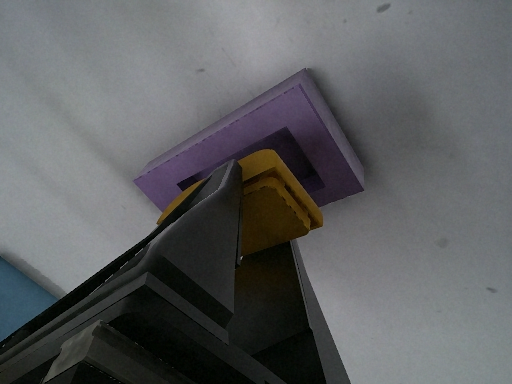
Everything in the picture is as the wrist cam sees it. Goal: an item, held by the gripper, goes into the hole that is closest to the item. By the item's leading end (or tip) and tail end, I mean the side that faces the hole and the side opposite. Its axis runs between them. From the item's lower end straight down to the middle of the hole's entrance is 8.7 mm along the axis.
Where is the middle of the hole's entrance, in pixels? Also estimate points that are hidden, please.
(246, 185)
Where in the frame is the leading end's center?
(244, 194)
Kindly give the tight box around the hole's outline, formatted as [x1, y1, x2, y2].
[176, 125, 326, 230]
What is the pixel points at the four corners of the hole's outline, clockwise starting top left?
(176, 184), (286, 125), (326, 186), (216, 230)
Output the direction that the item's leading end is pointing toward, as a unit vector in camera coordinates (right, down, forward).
[0.20, -0.64, 0.74]
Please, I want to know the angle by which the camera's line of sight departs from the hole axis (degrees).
39°
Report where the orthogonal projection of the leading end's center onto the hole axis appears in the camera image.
(242, 196)
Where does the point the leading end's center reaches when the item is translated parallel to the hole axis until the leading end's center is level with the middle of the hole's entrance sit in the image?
(249, 183)
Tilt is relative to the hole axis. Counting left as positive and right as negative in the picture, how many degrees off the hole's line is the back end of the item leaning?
-2°
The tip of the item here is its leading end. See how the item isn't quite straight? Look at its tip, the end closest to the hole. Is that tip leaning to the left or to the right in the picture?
Left
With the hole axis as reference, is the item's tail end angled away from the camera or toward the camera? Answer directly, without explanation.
Away
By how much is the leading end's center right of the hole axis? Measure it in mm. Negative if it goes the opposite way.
0.6
